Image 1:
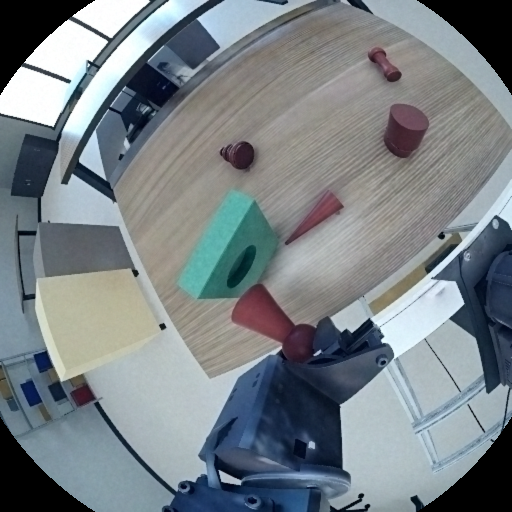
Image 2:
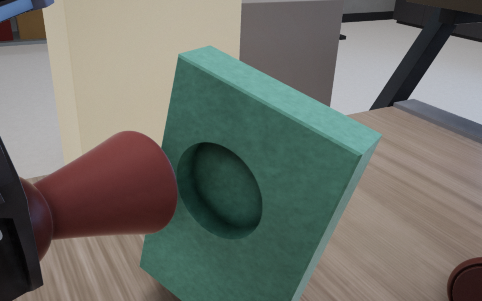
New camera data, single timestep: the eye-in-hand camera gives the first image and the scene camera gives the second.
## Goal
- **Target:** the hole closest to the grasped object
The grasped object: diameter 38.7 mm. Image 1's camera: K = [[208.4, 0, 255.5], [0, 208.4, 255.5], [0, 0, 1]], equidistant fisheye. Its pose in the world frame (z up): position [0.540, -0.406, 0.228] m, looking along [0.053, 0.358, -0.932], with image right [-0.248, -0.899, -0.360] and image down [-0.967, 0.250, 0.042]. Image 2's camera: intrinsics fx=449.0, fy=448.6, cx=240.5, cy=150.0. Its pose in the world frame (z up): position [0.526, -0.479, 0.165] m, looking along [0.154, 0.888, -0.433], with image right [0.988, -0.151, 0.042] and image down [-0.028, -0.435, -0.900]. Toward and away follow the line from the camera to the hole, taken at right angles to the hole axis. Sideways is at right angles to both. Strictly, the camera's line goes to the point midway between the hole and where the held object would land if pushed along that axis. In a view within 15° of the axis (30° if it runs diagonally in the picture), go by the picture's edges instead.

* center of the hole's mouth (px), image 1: (242, 267)
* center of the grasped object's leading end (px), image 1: (246, 302)
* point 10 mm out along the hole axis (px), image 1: (252, 273)
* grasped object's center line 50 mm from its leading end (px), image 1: (298, 340)
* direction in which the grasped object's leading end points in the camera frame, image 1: [-0.77, -0.48, 0.42]
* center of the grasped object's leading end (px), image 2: (140, 181)
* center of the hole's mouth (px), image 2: (217, 192)
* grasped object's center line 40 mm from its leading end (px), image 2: (41, 216)
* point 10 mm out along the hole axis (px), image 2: (200, 203)
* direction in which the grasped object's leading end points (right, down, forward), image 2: [0.55, -0.21, 0.81]
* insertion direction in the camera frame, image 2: [0.55, -0.34, 0.76]
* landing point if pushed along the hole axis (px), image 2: (172, 164)
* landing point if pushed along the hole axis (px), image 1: (228, 291)

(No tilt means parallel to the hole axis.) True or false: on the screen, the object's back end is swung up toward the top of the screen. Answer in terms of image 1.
False

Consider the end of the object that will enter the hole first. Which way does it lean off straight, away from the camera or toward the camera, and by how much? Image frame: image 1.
Away from the camera, 7°

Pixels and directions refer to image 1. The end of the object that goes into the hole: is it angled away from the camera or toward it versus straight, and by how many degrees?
Away from the camera, 7°

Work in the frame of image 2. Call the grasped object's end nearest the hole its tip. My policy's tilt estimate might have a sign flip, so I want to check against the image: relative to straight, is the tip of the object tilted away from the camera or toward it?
The tip is tilted away from the camera.

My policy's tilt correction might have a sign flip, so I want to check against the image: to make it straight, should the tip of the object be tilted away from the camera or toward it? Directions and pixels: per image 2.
The tip should be tilted toward the camera.
